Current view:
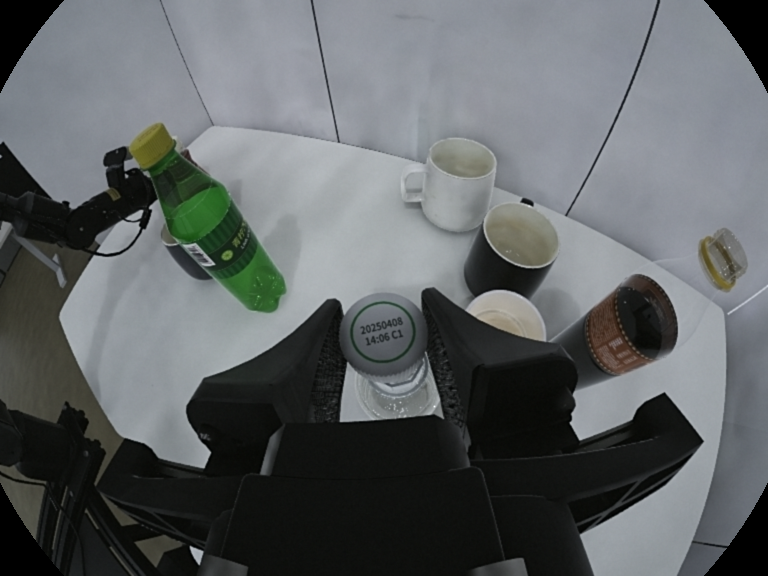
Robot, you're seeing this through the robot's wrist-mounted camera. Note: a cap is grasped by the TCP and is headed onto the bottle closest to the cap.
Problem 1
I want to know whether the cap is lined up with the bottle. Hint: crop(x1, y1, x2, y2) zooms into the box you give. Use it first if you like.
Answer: crop(310, 250, 470, 410)
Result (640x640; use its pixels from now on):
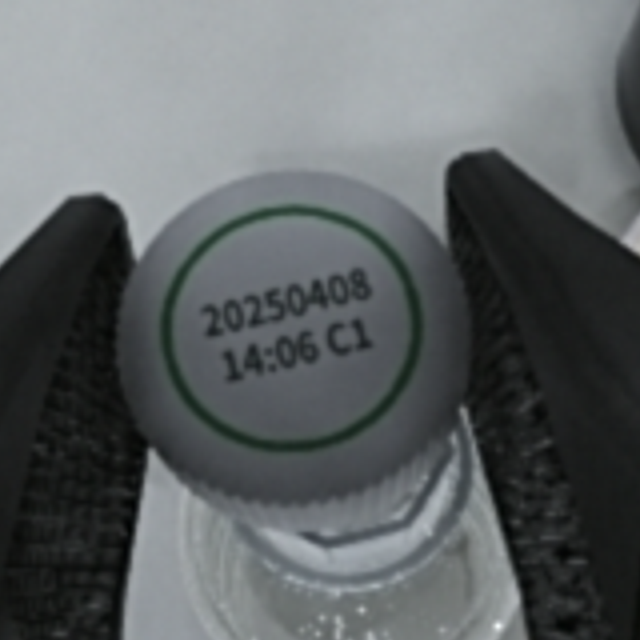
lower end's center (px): [301, 373]
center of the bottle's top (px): [341, 438]
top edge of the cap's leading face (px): [301, 223]
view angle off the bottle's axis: 14 degrees
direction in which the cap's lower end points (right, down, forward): [0.07, 0.46, 0.89]

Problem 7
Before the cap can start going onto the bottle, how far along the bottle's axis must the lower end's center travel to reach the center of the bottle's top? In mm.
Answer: Can't tell exactly when looking along the axis: about 13 to 27 mm. A side view would help.
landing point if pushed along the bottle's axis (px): [313, 428]

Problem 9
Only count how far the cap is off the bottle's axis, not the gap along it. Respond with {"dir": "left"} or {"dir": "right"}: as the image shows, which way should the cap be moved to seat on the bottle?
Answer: {"dir": "right"}
